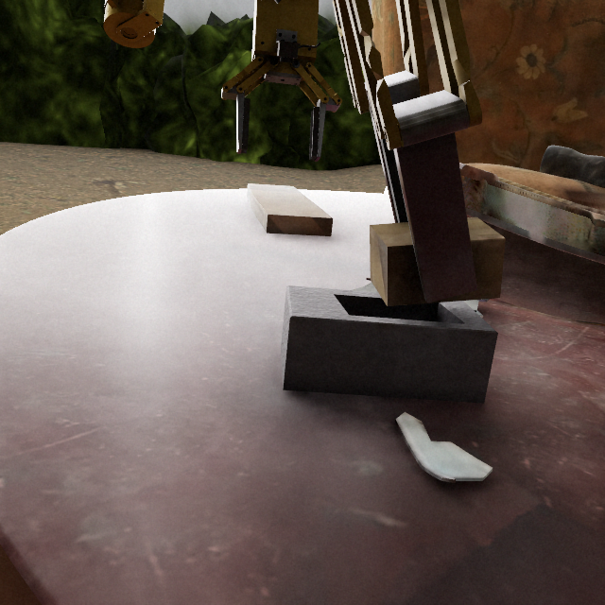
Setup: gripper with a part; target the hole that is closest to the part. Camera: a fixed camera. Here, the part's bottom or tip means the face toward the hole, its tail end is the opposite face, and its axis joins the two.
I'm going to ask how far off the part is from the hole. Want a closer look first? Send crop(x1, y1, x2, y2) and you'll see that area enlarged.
crop(235, 140, 605, 510)
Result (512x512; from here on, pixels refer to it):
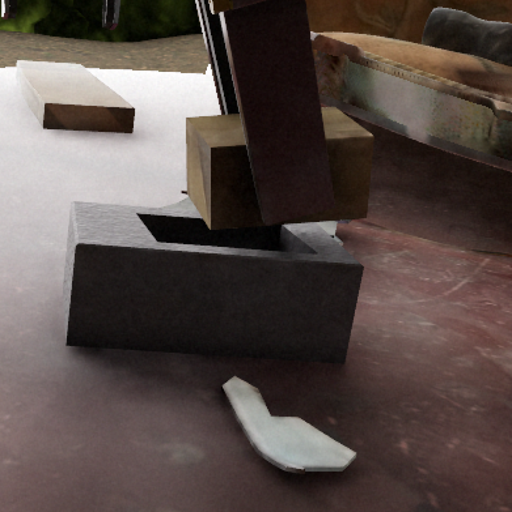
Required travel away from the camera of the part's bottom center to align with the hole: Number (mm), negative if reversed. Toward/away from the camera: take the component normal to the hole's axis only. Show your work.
Bottom at (272, 205), hole at (223, 232)
Gap along the axis ≈ 8.7 mm
Pushed straight in, it lands at (268, 230)
Its miss has a component of 9.4 px away from the camera
Scale that way ≈ 0.8 px/mm
Offset = 9.4 / 0.8 = 11.8 mm
So: -11.8
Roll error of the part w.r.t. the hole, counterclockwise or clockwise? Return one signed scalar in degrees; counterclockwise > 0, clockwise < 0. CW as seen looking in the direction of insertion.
-1
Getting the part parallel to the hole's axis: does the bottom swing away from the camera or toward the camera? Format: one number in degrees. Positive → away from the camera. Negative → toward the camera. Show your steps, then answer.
If it were straight, the part would be seen about 76° from end-on
It's seen about 65° from end-on
Its tail end leans 76 - 65 = 11° toward the camera, so its bottom points away from the camera
So: -11
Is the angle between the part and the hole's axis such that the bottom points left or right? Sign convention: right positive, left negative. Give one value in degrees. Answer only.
+7
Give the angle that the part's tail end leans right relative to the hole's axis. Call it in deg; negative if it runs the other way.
-7
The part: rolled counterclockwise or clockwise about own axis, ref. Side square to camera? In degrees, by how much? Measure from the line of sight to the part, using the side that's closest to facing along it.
counterclockwise, 14°
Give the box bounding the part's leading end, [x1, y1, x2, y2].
[186, 183, 366, 229]
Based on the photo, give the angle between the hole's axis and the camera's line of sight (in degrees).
74°
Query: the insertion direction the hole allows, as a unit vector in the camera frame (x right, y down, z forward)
[-0.10, 0.95, 0.28]
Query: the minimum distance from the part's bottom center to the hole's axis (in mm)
18.6 mm
